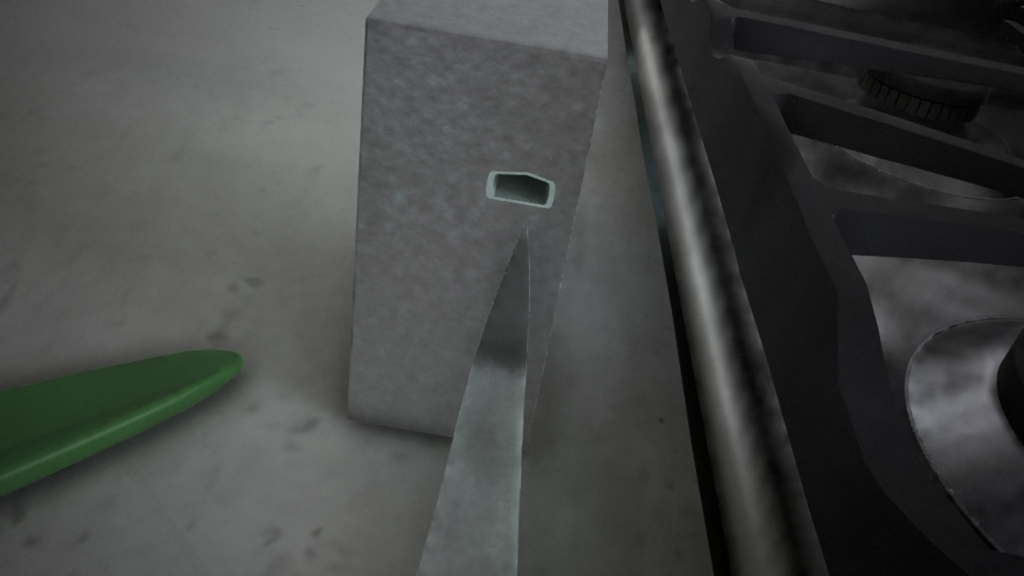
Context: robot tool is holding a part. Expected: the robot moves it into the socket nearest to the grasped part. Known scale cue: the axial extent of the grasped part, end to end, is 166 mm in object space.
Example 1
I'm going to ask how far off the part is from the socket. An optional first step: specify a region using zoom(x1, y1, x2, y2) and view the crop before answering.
zoom(370, 80, 660, 370)
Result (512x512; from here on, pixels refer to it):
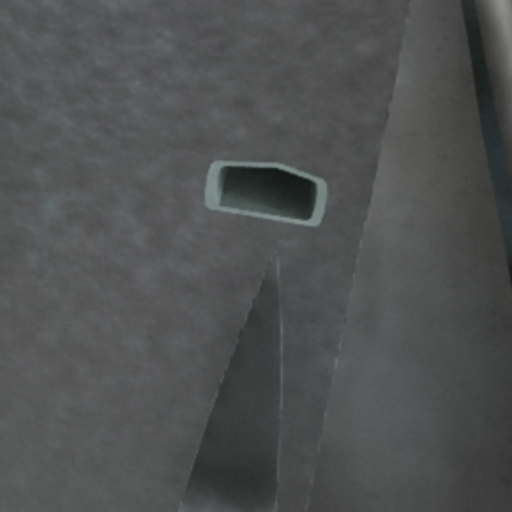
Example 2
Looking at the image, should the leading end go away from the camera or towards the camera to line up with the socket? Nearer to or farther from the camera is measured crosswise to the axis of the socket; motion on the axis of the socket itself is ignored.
away
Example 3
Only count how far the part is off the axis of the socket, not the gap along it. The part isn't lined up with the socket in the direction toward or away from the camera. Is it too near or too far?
Too near
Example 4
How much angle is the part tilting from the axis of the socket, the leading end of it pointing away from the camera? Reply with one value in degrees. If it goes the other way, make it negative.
-1.7
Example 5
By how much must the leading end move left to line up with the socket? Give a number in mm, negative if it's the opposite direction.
+1.6
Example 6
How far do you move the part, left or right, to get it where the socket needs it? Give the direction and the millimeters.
1.6 mm left
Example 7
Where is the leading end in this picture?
(275, 252)
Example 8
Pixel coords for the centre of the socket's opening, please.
(266, 190)
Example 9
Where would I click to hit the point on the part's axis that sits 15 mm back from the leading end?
(257, 366)
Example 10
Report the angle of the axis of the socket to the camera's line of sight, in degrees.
27.1
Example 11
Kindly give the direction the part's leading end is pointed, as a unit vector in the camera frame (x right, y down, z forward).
[0.09, -0.57, 0.82]
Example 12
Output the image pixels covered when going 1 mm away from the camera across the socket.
10.0
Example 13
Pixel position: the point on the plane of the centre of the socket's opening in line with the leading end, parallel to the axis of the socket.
(294, 132)
